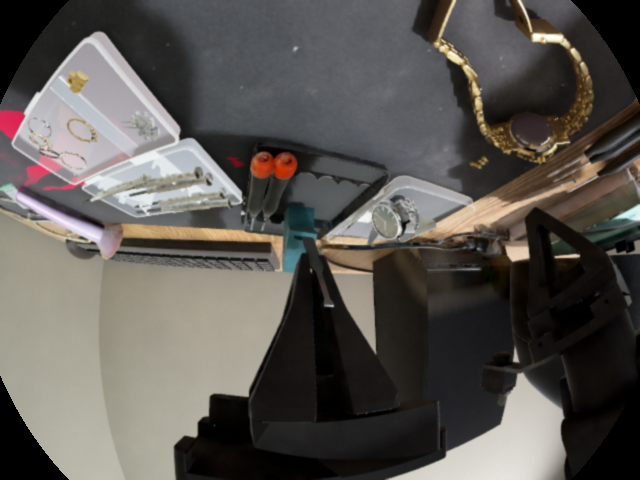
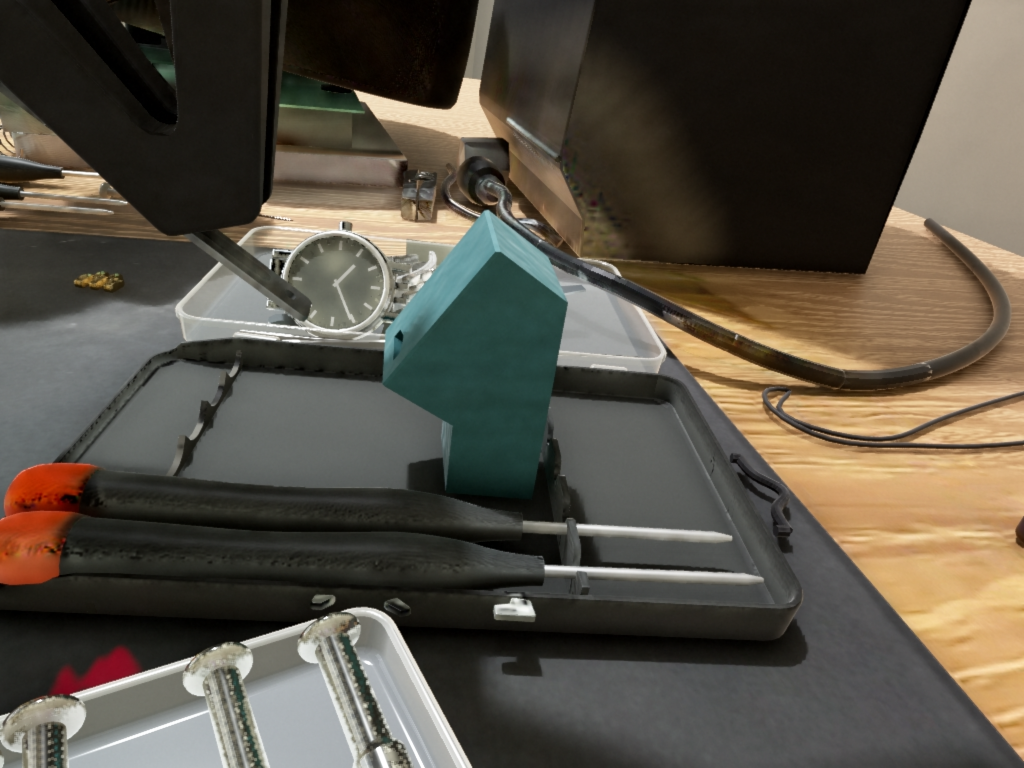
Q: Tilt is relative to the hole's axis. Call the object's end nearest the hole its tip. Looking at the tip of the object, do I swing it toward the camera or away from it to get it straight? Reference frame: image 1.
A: Away
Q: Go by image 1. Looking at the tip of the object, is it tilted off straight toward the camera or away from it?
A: Toward
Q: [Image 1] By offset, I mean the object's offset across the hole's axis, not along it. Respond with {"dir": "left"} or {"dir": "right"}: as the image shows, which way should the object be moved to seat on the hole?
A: {"dir": "left"}
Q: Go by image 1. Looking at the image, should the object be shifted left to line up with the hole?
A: Yes
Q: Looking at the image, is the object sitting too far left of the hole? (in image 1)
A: No
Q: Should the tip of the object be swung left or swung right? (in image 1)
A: It should be swung left.
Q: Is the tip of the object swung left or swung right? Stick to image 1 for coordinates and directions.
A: It's swung right.
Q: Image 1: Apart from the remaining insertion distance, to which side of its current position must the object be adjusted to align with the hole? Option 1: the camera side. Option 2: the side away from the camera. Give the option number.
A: 2
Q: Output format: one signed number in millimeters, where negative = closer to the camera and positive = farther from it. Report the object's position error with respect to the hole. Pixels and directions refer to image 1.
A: -3.3
